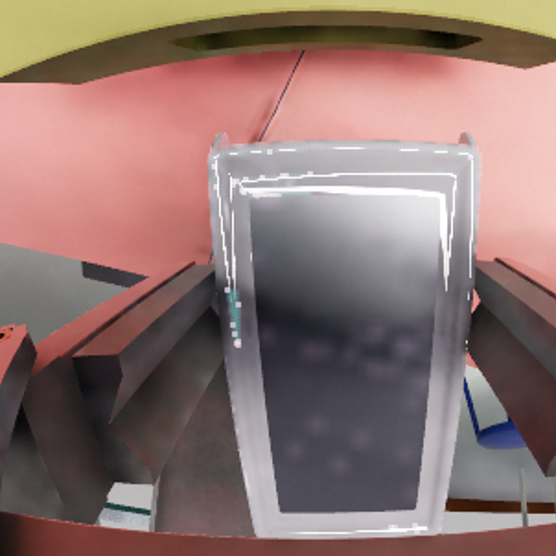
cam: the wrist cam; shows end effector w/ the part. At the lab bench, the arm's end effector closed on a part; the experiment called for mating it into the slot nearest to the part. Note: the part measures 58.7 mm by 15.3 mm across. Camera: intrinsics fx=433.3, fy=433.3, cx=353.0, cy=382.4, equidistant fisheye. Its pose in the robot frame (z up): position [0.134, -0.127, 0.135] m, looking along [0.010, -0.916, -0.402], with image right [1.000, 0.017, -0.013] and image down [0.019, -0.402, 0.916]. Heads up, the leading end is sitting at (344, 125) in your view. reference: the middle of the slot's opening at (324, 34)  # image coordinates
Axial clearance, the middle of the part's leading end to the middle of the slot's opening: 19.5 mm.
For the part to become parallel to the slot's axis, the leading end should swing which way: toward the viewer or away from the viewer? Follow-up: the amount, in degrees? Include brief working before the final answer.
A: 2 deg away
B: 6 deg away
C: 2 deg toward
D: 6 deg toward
If it were straight, the part would be seen about 89° from end-on
It's seen about 83° from end-on
Its rear end leans 89 - 83 = 6° toward the viewer, so its leading end points away from the viewer
Final answer: D
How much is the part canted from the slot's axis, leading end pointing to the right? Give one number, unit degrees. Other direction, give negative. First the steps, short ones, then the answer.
Leading end at (344, 125)
50 mm back along its center line: (345, 336)
If it were straight, that would be at (341, 328)
The difference has a component of 3.5 px to the right
At about 4.0 px/mm, that's 3.5 / 4.0 = 0.9 mm
Its rear end leans asin(0.9 / 50) = 1° that way, so its leading end points to the left
Final answer: -1
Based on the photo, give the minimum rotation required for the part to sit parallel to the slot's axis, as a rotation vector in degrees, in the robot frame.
[6, -1, -1]
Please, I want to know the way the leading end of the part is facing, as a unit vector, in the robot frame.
[-0.02, 0.77, -0.63]
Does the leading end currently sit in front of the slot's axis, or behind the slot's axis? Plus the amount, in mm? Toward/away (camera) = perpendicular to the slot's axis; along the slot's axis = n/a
Behind, 8.3 mm
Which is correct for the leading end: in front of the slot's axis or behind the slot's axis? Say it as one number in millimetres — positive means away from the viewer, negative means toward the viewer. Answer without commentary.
8.3
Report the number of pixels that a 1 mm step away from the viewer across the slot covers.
1.1
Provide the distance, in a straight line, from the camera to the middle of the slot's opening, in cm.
9.4 cm
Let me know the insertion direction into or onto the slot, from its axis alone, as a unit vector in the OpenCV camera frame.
[0.02, -0.84, -0.54]
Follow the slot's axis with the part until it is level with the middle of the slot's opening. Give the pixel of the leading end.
(346, 42)
